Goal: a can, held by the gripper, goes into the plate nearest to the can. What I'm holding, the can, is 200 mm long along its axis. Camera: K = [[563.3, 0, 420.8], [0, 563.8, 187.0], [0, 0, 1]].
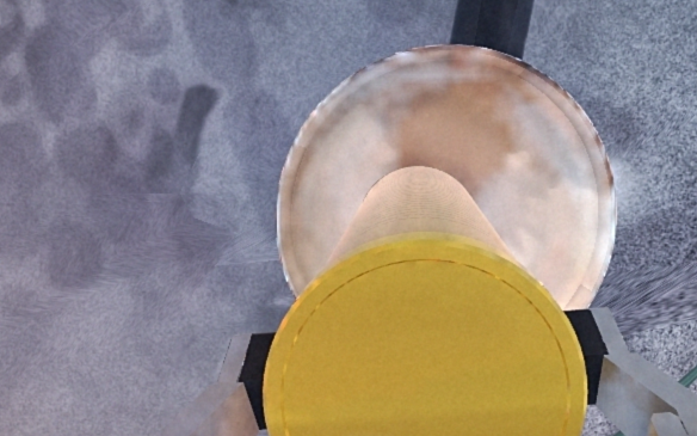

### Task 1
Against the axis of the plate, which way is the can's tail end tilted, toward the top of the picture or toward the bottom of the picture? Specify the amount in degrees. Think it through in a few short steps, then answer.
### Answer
Leading end at (418, 225)
50 mm back along its center line: (418, 244)
If it were straight, that would be at (420, 240)
The difference has a component of 4.9 px toward the bottom of the picture
At about 2.06 px/mm, that's 4.9 / 2.06 = 2.4 mm
Its tail end leans asin(2.4 / 50) = 3° that way, so its leading end points toward the top of the picture
=> down, 3 degrees
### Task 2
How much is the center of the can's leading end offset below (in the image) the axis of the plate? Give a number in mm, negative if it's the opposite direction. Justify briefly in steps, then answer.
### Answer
Leading end at (418, 225), plate at (446, 219)
Gap along the axis ≈ 6.3 mm
Pushed straight in, it lands at (417, 223)
Its miss has a component of 4.1 px toward the bottom of the picture
Scale that way ≈ 1.71 px/mm
Offset = 4.1 / 1.71 = 2.4 mm
=> 2.4
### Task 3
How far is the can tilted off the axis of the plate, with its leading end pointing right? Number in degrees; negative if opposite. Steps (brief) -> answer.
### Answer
Leading end at (418, 225)
50 mm back along its center line: (418, 244)
If it were straight, that would be at (420, 240)
The difference has a component of 1.3 px left
At about 2.08 px/mm, that's 1.3 / 2.08 = 0.6 mm
Its tail end leans asin(0.6 / 50) = 1° that way, so its leading end points right
=> 1
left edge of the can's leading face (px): (358, 225)
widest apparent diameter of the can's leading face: 120 px
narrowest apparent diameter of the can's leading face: 117 px
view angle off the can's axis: 11 degrees
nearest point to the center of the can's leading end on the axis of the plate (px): (447, 220)
